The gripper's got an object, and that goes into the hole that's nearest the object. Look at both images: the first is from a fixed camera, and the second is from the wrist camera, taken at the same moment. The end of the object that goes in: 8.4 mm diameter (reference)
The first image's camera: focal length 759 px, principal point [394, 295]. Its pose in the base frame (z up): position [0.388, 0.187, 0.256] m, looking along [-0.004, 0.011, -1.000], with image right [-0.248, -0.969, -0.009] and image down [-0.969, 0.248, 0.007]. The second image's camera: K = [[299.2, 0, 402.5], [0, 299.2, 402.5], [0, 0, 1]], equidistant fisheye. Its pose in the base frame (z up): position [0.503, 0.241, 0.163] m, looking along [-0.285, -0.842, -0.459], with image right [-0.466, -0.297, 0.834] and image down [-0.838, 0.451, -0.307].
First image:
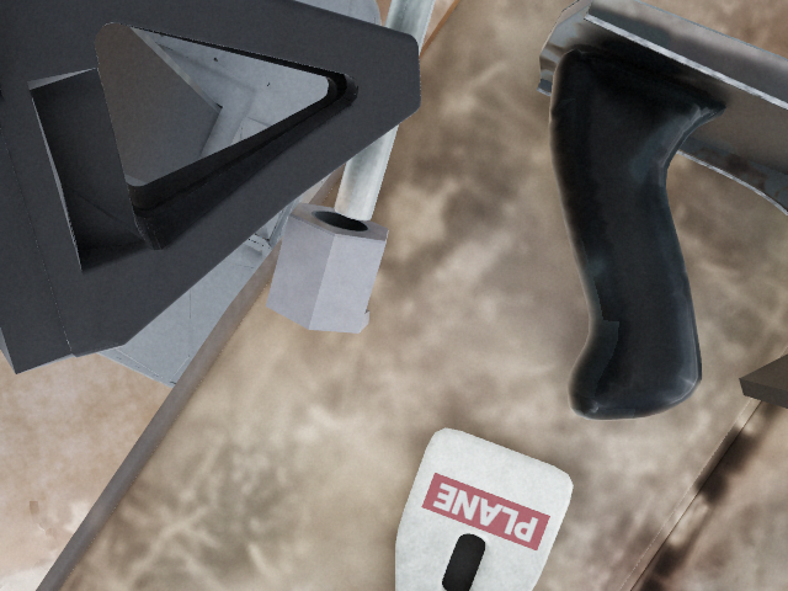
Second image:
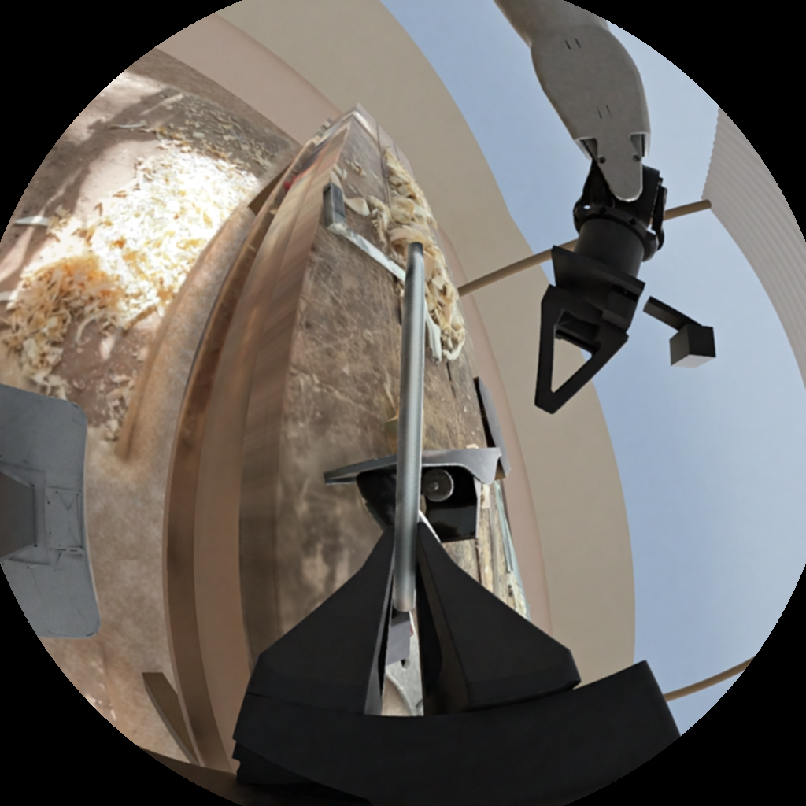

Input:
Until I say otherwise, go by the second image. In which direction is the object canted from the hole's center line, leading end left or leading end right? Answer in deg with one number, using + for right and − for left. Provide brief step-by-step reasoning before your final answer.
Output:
Leading end at [404, 607]
50 mm back along its center line: [408, 492]
If it were straight, that would be at [406, 492]
The difference has a component of 2.1 px right
At about 2.81 px/mm, that's 2.1 / 2.81 = 0.7 mm
Its back end leans asin(0.7 / 50) = 1° that way, so its leading end points left
Answer: -1
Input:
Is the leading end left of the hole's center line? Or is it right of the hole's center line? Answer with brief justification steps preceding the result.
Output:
Leading end at [404, 607], hole at [382, 610]
Gap along the axis ≈ 3.7 mm
Pushed straight in, it lands at [403, 613]
Its miss has a component of 21.2 px right
Scale that way ≈ 2.46 px/mm
Offset = 21.2 / 2.46 = 8.6 mm
Answer: right
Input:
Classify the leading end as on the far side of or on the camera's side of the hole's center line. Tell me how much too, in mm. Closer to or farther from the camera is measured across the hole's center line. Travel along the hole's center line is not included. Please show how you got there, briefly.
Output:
The second image: leading end at [404, 607], hole at [382, 610]
The first image: leading end at [351, 216], hole at [341, 221]
Let g be the gap along the axis, d the offset away from the second image's camera, and s the offset to the right in the second image
s ≈ 8.6 mm
In the second image it looks 1.6 mm out along the axis: 0.8 g + 0.6 d - 0.02 s = 1.6
In the first image it looks 1.9 mm across the axis (right is positive): 0.9 d + 0.43 s = 1.9
Solving: g = 3.7 mm, d = -2.0 mm
Answer: camera's side, 2.0 mm
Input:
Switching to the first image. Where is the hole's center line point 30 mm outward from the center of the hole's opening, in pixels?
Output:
[377, 90]
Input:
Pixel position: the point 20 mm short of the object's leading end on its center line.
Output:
[377, 126]
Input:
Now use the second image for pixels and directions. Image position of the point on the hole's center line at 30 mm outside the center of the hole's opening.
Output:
[382, 549]
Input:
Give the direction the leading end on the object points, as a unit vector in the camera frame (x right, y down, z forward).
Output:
[-0.03, 1.00, -0.06]
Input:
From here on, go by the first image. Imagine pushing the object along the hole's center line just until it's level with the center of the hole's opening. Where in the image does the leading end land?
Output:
[347, 232]
